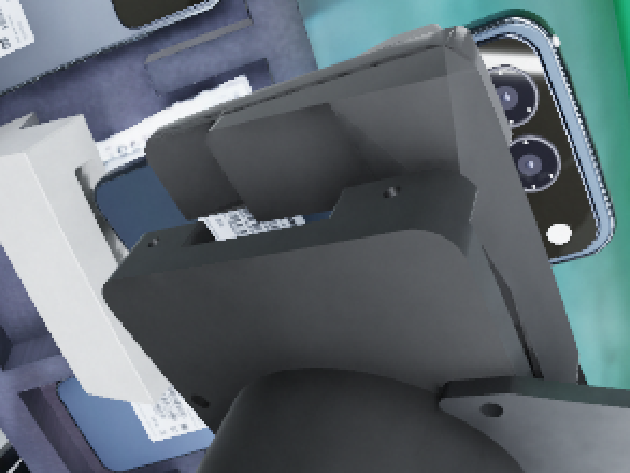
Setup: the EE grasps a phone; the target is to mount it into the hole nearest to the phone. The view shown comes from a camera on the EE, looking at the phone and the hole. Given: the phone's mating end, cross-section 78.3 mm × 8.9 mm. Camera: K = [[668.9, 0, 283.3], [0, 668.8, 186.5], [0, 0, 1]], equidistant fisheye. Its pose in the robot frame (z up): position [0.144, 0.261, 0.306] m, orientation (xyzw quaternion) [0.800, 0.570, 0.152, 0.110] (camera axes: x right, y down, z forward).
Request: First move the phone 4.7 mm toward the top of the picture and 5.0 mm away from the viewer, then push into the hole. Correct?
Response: No. Swing the phone's back end 11° toward the bottom of the picture, pivoting on its leading end. Twist it 6° clockwise, as seen from its back end. Then make that move, and push it straight in.
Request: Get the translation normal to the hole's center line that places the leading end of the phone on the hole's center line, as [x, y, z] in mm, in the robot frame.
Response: [-1.3, 3.8, -5.6]
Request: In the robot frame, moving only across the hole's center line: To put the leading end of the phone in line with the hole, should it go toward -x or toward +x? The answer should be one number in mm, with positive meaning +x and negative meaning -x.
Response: -1.3
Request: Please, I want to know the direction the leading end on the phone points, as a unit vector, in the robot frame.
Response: [0.18, -0.87, -0.47]
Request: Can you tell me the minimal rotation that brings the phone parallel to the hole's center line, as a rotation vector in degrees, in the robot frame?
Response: [6, 6, -8]
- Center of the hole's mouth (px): (125,254)
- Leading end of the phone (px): (147,266)
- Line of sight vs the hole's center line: 44°
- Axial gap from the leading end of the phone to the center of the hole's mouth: 16.7 mm
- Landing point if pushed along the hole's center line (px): (116,266)
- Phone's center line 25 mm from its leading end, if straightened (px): (198,265)
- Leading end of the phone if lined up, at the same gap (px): (155,253)
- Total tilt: 11°
